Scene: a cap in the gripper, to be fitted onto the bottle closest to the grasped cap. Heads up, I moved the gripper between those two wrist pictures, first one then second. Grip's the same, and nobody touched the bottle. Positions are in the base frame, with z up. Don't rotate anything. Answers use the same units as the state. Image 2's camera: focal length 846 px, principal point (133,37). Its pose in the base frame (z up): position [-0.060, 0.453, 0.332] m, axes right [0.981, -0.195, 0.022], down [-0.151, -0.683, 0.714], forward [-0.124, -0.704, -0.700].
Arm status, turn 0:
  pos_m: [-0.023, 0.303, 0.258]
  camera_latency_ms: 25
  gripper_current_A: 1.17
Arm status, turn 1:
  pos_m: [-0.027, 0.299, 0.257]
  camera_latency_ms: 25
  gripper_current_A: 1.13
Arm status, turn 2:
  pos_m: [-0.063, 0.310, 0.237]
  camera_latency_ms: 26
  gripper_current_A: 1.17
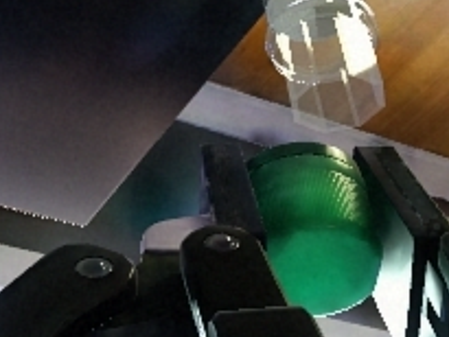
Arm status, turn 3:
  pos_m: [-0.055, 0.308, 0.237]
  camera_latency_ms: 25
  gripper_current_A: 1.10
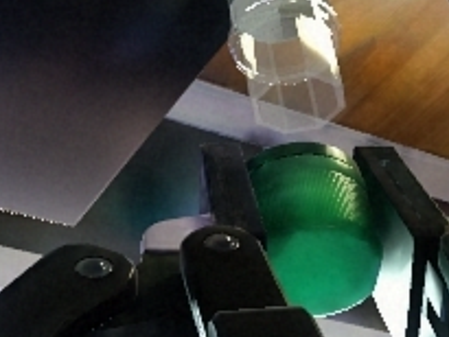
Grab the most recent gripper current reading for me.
1.10 A
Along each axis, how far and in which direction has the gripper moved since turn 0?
[-0.032, 0.005, -0.021]
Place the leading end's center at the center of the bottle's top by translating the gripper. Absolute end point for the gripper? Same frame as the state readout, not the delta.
[-0.051, 0.306, 0.214]
